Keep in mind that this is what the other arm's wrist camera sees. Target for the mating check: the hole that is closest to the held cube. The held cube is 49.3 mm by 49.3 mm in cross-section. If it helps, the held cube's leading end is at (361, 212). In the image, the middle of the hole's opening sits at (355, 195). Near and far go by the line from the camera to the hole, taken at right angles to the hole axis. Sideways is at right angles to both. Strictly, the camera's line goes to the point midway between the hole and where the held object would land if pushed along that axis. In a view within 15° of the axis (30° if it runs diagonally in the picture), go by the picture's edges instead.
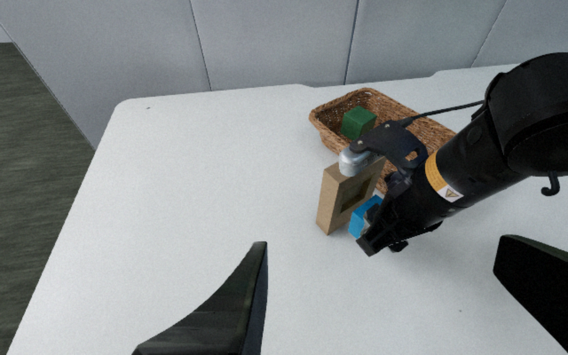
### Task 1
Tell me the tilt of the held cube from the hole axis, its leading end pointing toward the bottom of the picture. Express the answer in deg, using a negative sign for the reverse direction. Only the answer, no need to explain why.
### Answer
4.4
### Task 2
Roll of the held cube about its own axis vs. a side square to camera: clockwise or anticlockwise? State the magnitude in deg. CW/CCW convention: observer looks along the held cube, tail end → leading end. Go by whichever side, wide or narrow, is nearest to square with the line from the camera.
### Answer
Clockwise, 34.2°
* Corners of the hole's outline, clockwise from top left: (345, 192), (372, 176), (364, 198), (339, 214)
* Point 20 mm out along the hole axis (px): (365, 204)
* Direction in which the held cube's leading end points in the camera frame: [-0.62, -0.56, 0.56]
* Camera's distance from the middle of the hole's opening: 41.9 cm
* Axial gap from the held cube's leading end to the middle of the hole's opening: 23.8 mm
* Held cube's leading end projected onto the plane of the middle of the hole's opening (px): (350, 202)
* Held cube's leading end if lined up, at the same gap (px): (367, 206)
